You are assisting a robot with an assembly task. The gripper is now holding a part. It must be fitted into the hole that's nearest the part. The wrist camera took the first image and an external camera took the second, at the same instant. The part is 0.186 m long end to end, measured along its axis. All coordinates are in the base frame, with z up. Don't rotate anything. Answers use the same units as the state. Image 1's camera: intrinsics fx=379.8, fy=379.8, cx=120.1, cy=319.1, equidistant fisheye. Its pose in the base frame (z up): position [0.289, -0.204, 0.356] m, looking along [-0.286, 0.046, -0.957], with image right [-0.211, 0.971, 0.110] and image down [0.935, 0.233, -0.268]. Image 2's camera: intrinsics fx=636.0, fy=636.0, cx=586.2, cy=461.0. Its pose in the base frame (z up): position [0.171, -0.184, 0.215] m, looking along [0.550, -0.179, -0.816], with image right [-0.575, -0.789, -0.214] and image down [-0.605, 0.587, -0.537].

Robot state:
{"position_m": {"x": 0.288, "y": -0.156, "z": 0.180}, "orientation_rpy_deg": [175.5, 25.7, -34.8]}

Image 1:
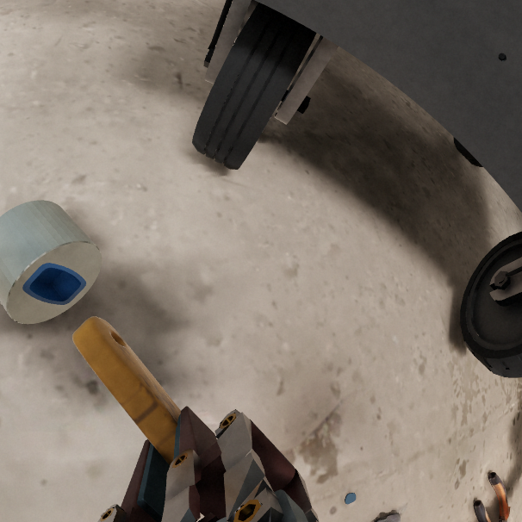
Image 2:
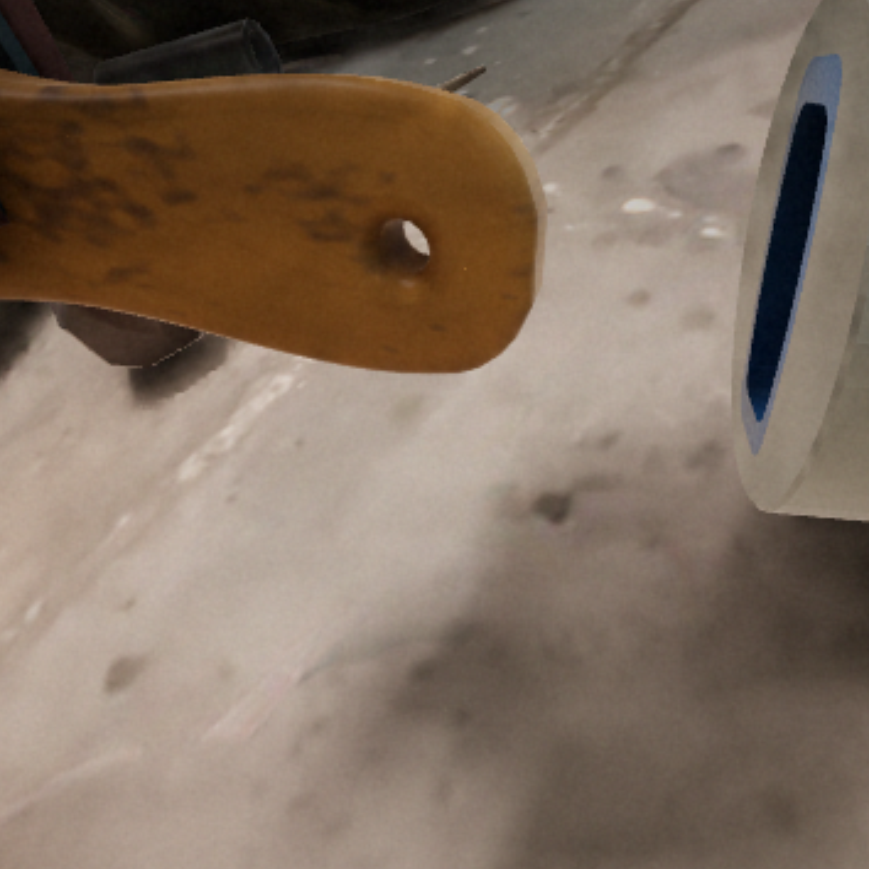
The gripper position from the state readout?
{"x": 0.288, "y": -0.156, "z": 0.180}
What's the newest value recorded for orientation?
[175.5, 25.7, -34.8]
